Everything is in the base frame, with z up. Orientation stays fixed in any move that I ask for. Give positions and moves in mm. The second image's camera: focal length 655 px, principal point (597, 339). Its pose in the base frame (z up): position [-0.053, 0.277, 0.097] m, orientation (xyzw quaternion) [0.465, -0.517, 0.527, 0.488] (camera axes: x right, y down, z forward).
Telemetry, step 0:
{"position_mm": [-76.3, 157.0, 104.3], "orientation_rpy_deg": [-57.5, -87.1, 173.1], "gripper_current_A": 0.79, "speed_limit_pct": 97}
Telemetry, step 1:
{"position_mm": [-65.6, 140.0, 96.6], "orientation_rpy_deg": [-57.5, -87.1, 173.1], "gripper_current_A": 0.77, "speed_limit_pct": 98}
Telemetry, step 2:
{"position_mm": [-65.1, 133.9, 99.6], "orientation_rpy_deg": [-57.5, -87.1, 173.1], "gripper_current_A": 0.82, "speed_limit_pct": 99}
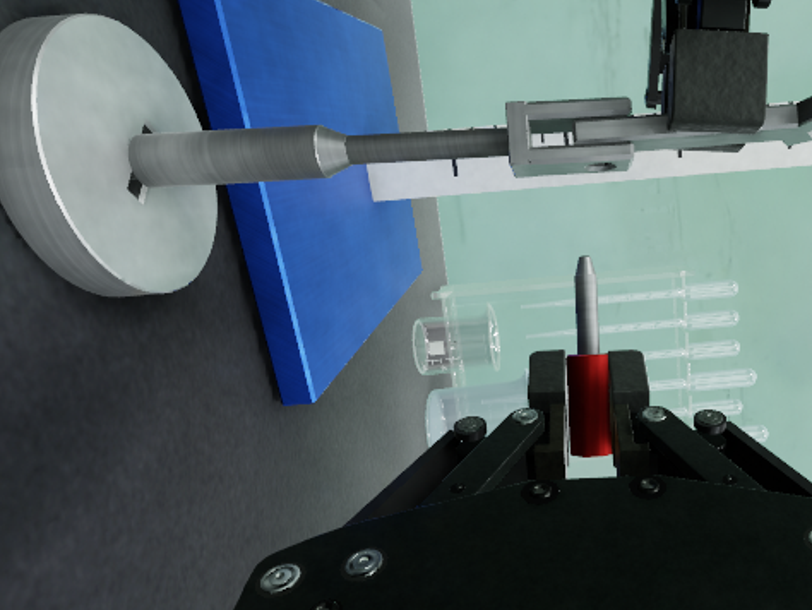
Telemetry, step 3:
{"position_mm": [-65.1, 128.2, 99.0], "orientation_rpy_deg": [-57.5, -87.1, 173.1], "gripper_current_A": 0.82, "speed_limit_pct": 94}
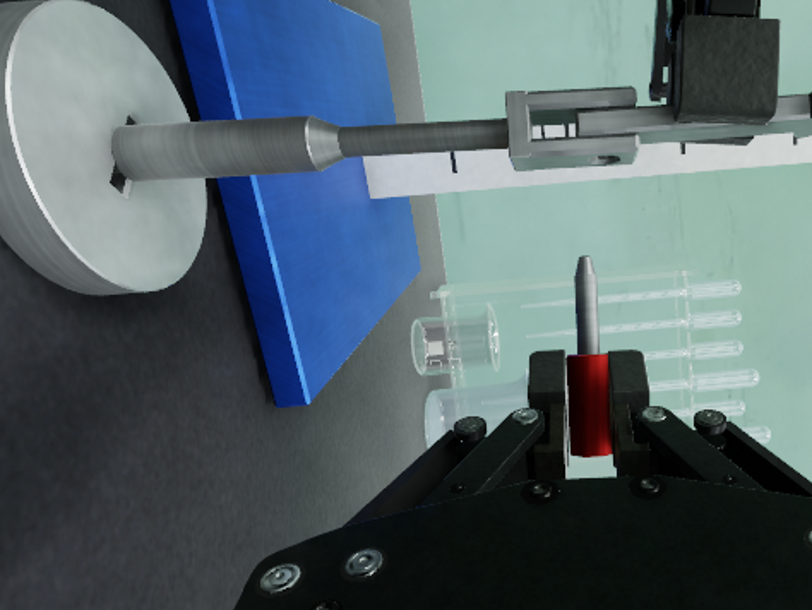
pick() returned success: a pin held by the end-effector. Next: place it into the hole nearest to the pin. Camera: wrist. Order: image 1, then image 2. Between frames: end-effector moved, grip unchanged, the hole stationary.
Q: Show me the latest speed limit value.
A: 94%
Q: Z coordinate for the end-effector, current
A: 99.0
